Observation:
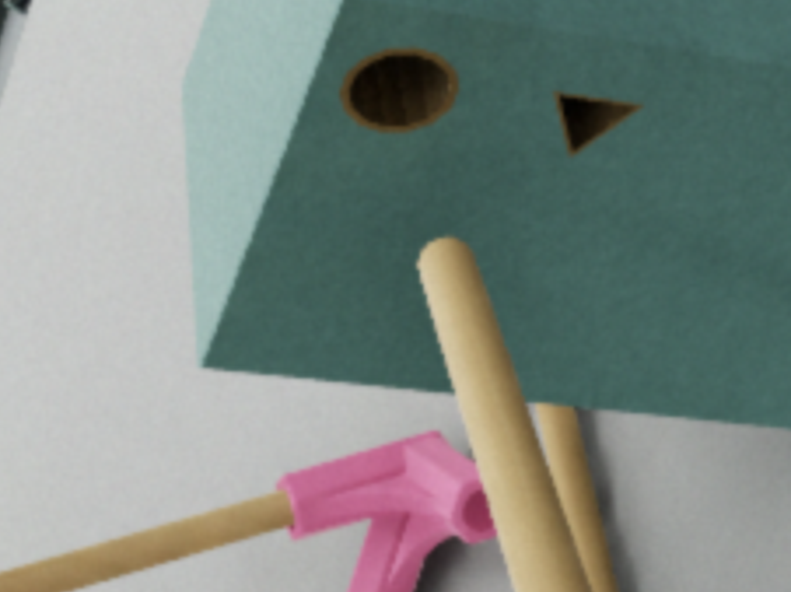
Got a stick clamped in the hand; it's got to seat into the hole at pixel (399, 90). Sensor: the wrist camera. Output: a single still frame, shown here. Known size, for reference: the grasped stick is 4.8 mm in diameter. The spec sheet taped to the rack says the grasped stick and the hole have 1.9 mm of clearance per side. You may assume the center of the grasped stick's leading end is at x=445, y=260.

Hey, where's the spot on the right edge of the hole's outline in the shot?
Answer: x=449, y=82

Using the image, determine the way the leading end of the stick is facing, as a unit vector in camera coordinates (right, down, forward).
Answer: [-0.16, -0.35, 0.92]

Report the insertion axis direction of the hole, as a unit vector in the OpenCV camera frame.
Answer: [-0.13, -0.66, 0.74]

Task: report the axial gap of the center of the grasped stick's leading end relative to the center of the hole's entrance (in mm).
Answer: 12.7 mm

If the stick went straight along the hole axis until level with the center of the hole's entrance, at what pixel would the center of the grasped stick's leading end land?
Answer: x=427, y=152

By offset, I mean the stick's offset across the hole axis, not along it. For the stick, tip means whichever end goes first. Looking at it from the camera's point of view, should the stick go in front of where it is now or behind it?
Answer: front

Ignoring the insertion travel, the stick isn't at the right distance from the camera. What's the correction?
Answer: Bring it closer to the camera.

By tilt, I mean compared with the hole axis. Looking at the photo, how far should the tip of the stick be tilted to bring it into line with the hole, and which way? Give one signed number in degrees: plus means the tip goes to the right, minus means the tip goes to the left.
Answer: 4°

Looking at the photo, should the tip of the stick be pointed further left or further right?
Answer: It should be pointed further right.

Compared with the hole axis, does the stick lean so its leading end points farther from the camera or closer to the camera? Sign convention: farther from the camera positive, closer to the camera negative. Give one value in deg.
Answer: 20
